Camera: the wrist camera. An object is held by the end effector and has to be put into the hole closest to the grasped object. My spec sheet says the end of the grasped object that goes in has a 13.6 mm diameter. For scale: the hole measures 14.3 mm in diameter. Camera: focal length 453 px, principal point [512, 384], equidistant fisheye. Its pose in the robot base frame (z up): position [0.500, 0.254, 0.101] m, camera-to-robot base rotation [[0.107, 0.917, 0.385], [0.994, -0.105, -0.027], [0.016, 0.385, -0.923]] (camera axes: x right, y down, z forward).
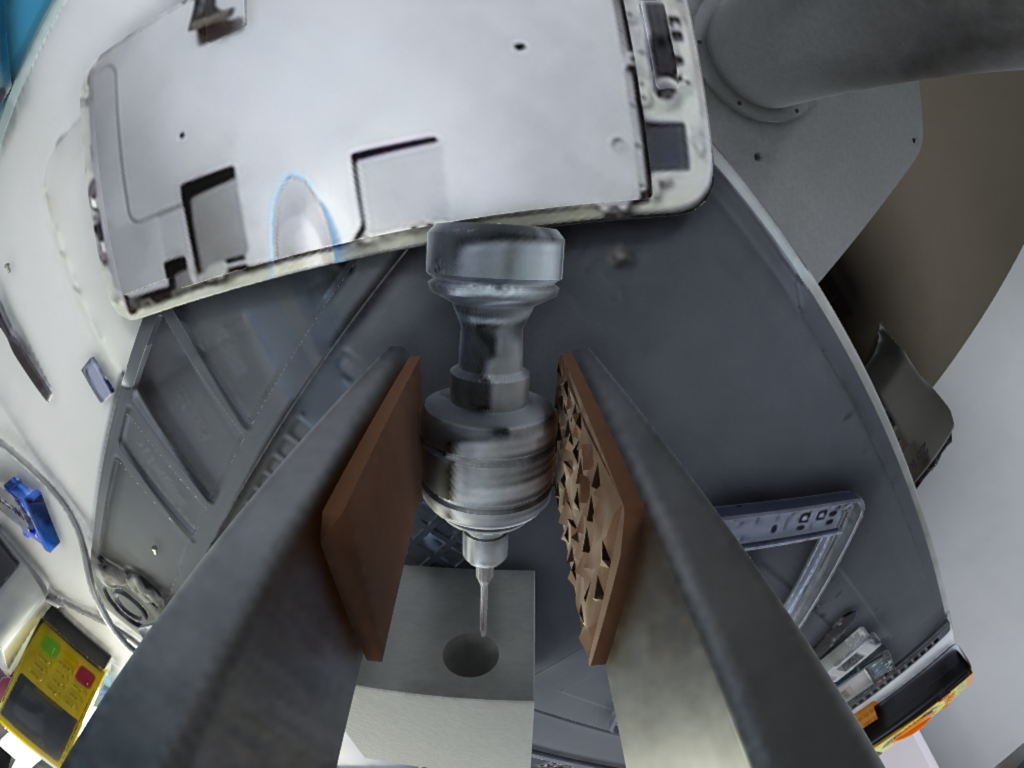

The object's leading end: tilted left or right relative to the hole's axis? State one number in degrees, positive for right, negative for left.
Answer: -4
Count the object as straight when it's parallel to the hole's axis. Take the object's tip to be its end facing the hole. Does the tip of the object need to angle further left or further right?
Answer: Further right
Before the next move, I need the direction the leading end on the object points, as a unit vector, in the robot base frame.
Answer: [0.98, -0.16, 0.09]
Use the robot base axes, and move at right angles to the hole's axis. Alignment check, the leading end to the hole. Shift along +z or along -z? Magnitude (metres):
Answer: +z, 0.0016 m
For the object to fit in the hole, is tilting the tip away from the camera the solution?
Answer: Yes
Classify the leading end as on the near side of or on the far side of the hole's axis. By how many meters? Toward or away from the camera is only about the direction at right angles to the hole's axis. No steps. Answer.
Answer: Far side, 0.0011 m
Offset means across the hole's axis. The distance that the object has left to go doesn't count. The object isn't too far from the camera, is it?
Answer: Yes, it is.
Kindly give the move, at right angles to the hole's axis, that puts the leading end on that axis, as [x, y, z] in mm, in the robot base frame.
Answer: [-0.3, -3.4, 1.6]
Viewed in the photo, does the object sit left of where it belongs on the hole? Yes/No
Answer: No
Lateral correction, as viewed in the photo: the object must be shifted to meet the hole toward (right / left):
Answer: Left
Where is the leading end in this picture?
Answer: [483, 636]
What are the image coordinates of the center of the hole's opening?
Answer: [470, 654]
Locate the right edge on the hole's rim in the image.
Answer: [499, 651]
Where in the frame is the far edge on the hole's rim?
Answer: [468, 632]
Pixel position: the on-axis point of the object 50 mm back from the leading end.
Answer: [488, 459]
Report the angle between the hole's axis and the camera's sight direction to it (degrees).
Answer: 33°
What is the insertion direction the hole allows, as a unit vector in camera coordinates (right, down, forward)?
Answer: [0.01, 0.92, 0.39]
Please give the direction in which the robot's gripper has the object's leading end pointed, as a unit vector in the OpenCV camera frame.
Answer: [-0.05, 0.95, 0.30]
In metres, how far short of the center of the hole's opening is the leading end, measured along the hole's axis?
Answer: 0.0063 m
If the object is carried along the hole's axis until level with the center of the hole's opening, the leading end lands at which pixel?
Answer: [484, 649]
